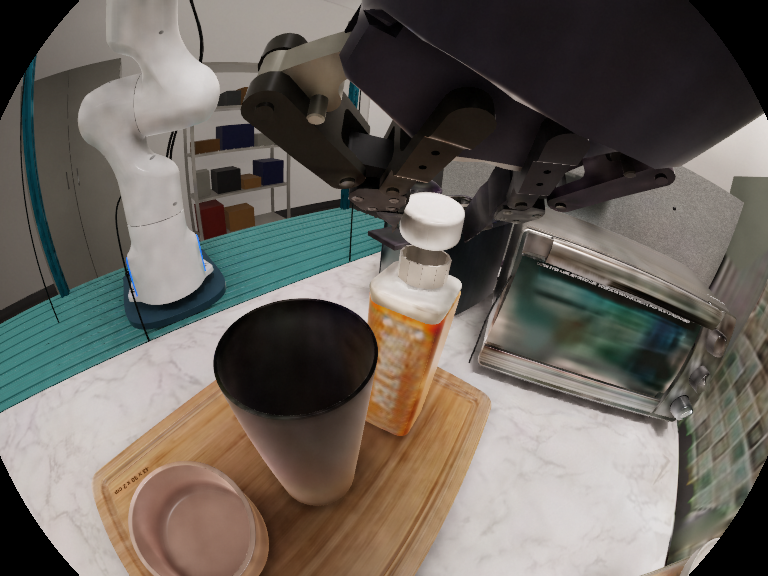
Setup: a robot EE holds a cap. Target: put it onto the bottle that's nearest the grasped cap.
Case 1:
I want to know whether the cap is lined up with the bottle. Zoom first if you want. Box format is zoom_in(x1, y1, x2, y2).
zoom_in(390, 200, 510, 320)
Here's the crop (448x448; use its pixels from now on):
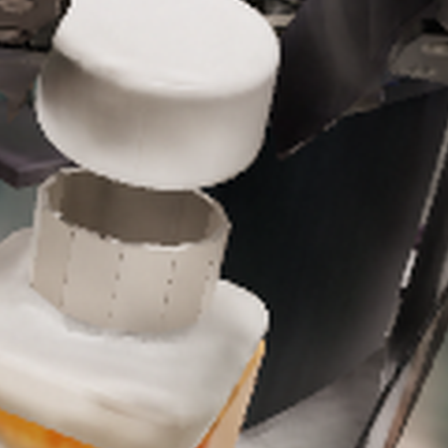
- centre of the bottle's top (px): (134, 204)
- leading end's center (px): (149, 120)
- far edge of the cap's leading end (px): (159, 62)
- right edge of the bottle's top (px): (230, 223)
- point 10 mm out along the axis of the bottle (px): (143, 156)
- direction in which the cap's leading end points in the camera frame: [-0.05, 0.69, 0.72]
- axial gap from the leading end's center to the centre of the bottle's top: 17.0 mm
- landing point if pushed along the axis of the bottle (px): (134, 204)
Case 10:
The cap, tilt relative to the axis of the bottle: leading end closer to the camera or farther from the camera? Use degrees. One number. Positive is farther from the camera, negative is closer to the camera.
14.8
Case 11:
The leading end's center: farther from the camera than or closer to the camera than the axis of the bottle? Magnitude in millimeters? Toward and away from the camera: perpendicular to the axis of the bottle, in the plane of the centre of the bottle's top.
0.2 mm farther
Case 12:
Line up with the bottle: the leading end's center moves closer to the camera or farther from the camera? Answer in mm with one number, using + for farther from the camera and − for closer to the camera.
-0.2
